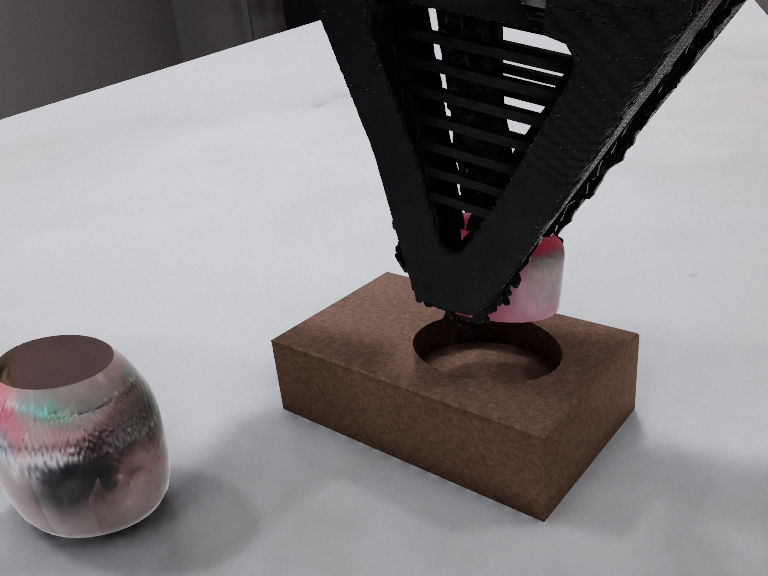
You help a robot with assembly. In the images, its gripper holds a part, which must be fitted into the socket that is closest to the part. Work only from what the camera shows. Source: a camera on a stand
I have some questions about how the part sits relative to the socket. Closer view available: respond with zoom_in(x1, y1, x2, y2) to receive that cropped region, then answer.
zoom_in(370, 230, 610, 470)
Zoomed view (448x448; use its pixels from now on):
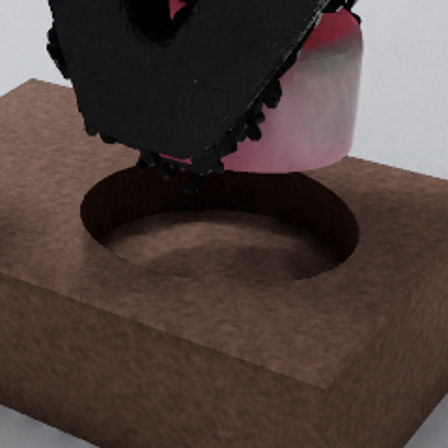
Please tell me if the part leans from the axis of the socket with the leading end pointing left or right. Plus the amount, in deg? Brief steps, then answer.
Leading end at (215, 115)
10 mm back along its center line: (220, 37)
If it were straight, that would be at (212, 38)
The difference has a component of 7.9 px right
At about 8.63 px/mm, that's 7.9 / 8.63 = 0.9 mm
Its upper end leans asin(0.9 / 10) = 5° that way, so its leading end points left
Answer: left, 5 degrees
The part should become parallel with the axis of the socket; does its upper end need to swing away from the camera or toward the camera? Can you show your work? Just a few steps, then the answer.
Leading end at (215, 115)
10 mm back along its center line: (220, 37)
If it were straight, that would be at (212, 38)
The difference has a component of 1.3 px away from the camera
At about 3.31 px/mm, that's 1.3 / 3.31 = 0.4 mm
Its upper end leans asin(0.4 / 10) = 2° that way, so its leading end points toward the camera
Answer: toward
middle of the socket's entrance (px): (219, 214)
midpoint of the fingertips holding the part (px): (194, 105)
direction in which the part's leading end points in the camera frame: [0.00, 0.92, 0.40]
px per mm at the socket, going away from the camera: 4.0
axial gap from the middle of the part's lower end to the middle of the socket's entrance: 13.5 mm
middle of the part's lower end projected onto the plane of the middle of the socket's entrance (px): (218, 212)
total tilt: 6 degrees
